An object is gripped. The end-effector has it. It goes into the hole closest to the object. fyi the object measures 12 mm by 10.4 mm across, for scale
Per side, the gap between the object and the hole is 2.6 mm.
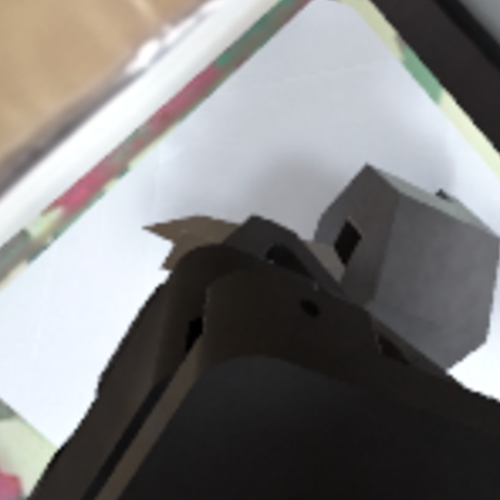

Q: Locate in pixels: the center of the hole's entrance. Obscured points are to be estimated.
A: [341, 251]
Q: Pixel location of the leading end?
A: [329, 273]
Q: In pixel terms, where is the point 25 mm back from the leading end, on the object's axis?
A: [258, 258]
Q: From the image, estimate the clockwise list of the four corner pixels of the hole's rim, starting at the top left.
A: [347, 217], [362, 236], [335, 287], [323, 264]
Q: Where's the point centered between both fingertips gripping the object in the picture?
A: [259, 244]
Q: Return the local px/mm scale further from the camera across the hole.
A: 1.3
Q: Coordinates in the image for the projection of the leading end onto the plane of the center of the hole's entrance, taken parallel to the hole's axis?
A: [336, 276]
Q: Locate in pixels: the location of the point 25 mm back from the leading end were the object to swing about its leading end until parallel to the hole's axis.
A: [254, 244]
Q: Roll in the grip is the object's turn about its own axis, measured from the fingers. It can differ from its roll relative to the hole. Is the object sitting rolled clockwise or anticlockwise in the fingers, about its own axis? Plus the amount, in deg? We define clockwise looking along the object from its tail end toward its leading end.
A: Can't tell exactly from this view: probably between 18° clockwise and 20° anticlockwise. A closer look or another angle would help.
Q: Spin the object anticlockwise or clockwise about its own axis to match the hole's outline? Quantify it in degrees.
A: Unclear from this view: somewhere between 7° clockwise and 31° anticlockwise. A closer look or another angle would help.
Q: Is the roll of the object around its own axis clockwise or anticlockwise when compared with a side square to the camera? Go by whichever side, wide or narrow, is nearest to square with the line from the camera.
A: clockwise
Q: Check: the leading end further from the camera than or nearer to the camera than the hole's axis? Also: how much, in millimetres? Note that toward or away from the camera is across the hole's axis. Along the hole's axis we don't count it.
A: Hard to tell from this view: probably between 6.0 mm nearer and 5.0 mm further. I'd look again from closer, or from another side.
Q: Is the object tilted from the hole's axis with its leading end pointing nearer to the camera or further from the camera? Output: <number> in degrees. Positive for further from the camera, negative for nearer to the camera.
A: +13
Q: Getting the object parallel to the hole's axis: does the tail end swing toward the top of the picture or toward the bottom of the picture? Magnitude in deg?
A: 7° up
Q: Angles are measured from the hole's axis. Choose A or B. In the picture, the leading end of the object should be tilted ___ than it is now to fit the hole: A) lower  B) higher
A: A
